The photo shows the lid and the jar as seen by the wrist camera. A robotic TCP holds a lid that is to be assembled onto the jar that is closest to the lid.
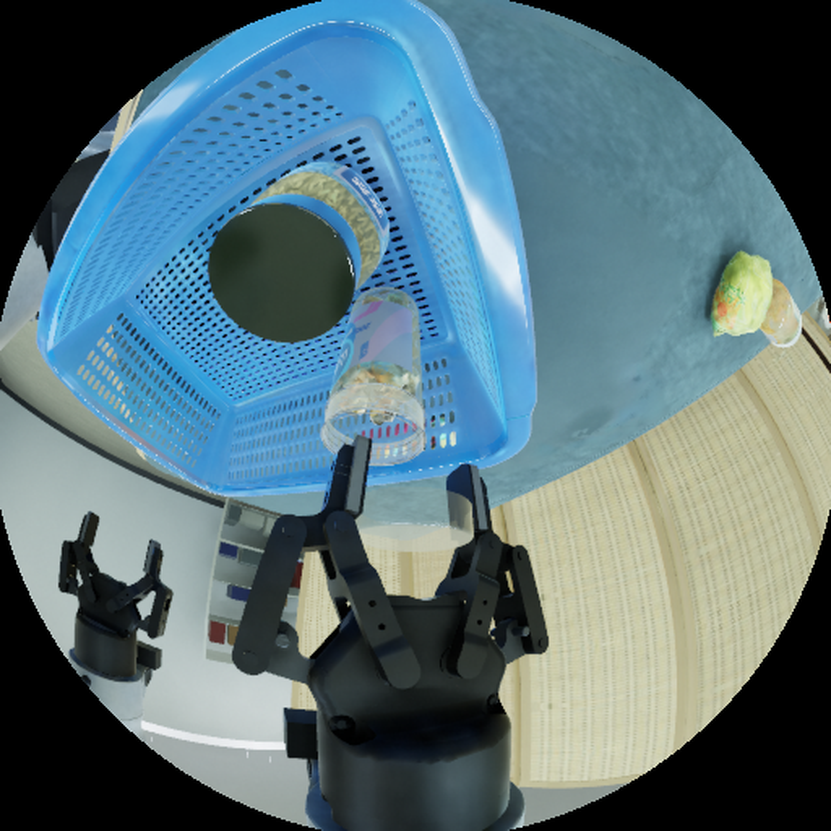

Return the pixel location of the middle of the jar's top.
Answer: [373, 441]

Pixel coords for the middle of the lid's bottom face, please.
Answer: [412, 510]

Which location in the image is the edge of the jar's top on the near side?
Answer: [370, 408]

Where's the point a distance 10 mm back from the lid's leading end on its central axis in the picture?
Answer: [412, 530]

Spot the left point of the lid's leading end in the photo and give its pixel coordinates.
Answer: [354, 506]

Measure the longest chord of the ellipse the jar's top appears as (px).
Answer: 106

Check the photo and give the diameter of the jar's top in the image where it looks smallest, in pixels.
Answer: 57

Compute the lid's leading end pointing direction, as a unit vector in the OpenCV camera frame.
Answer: [0.02, -0.79, 0.61]

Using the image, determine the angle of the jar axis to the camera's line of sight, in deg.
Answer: 58

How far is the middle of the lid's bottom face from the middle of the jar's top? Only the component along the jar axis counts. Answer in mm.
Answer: 35.1 mm

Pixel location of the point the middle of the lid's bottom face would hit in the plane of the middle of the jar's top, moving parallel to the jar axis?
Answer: [411, 446]

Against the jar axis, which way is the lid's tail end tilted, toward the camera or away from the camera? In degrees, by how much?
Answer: 0°

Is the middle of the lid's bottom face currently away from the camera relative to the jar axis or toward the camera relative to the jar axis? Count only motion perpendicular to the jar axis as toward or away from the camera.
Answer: Away

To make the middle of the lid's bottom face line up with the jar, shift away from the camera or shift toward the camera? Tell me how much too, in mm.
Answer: 2.8 mm toward

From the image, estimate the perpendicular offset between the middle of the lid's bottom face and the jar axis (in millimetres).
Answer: 20.3
